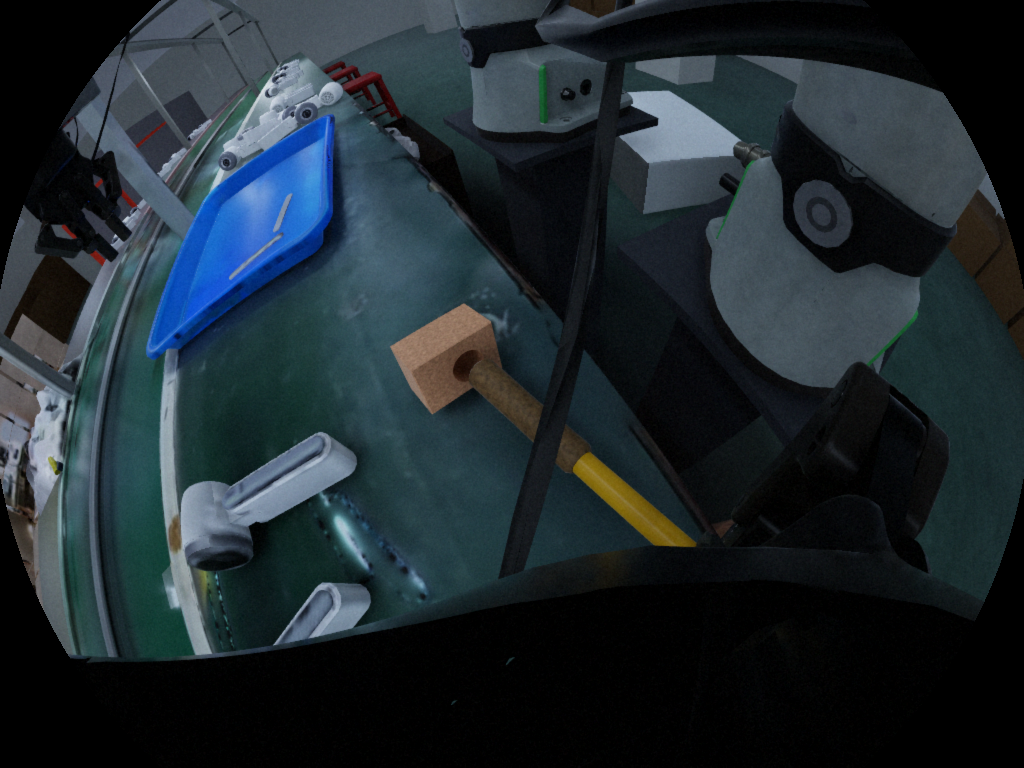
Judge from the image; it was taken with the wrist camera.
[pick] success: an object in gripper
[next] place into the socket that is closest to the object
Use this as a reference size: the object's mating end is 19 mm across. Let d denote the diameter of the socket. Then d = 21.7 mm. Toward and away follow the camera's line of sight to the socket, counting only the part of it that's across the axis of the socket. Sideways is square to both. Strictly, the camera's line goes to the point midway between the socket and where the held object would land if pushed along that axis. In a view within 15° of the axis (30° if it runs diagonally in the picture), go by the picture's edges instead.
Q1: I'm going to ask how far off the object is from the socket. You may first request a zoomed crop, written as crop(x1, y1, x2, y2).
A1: crop(430, 310, 550, 430)
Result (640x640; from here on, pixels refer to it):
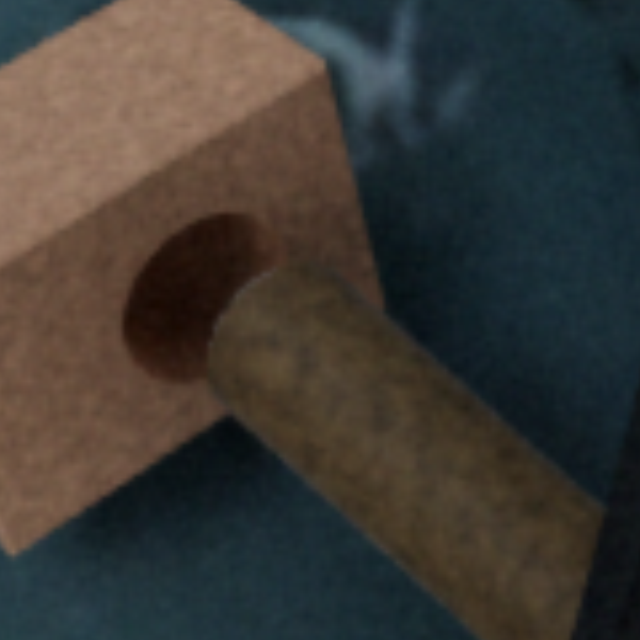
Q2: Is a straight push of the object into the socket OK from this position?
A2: No. Move the object 2.1 mm toward the bottom of the picture. Then guide it straight in.
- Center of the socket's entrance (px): [207, 299]
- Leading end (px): [265, 326]
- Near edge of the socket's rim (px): [153, 252]
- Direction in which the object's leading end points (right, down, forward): [-0.62, -0.52, 0.59]
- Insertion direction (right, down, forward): [-0.61, -0.51, 0.61]
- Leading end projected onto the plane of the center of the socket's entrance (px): [221, 287]
